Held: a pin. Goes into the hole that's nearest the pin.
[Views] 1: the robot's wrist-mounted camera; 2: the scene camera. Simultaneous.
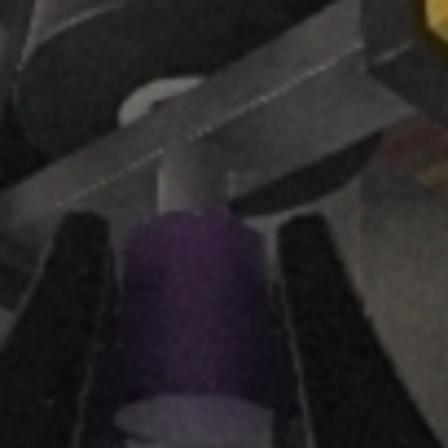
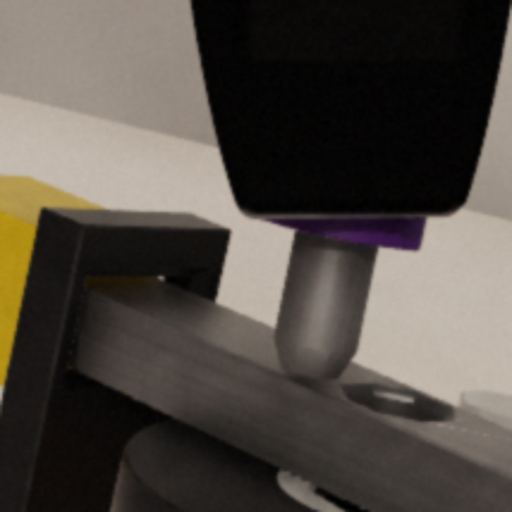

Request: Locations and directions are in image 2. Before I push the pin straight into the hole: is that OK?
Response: No. Tilt the pin's back end 5.0° to the near side, pivoting on its leading end. Shift the pin 8.9 mm right. Then guide it straight in.
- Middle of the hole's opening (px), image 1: (191, 181)
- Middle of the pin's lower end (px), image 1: (193, 149)
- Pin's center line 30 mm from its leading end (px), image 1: (194, 371)
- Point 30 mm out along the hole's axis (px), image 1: (169, 392)
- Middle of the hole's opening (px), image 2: (398, 402)
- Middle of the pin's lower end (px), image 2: (309, 373)
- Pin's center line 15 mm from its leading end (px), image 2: (340, 222)
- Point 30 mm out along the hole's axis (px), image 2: (470, 103)
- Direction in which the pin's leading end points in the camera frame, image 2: [-0.20, 0.97, 0.11]
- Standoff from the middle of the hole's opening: 0.9 mm
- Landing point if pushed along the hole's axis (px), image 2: (307, 382)
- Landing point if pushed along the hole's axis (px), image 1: (193, 143)
